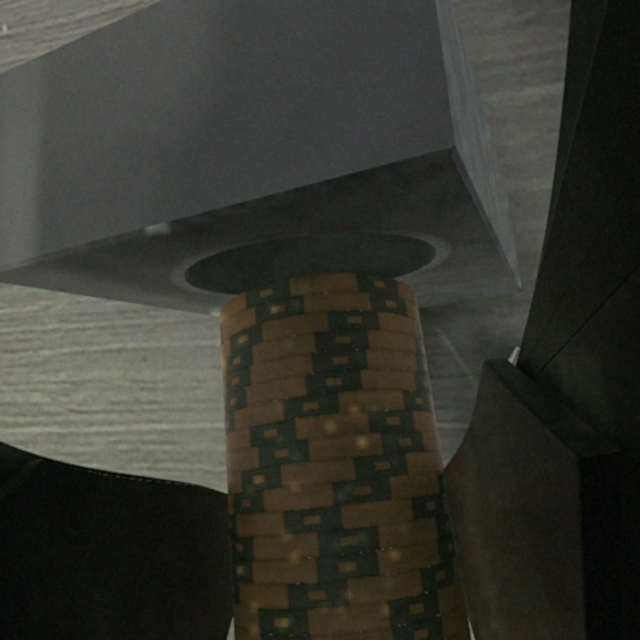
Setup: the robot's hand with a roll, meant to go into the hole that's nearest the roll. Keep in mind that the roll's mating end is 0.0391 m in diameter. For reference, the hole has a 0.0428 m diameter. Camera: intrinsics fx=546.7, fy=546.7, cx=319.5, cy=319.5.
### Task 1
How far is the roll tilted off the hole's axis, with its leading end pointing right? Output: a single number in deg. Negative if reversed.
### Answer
0
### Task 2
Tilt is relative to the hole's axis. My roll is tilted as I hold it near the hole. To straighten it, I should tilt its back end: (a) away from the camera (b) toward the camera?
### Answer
a
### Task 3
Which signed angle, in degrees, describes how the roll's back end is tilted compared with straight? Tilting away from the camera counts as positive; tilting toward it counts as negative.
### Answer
-10°
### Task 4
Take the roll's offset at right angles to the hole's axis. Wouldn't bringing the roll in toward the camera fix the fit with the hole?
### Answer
Yes
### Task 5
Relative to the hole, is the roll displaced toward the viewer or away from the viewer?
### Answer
Away from the viewer
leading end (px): [318, 310]
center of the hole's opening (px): [311, 270]
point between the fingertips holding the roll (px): [338, 476]
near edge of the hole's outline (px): [307, 235]
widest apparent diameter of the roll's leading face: 197 px
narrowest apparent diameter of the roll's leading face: 63 px
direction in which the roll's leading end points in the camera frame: [-0.10, -0.95, 0.30]
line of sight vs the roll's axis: 72°
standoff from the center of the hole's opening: 5 mm
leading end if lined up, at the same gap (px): [313, 297]
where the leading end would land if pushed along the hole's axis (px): [315, 287]
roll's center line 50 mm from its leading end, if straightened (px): [344, 571]
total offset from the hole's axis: 16 mm
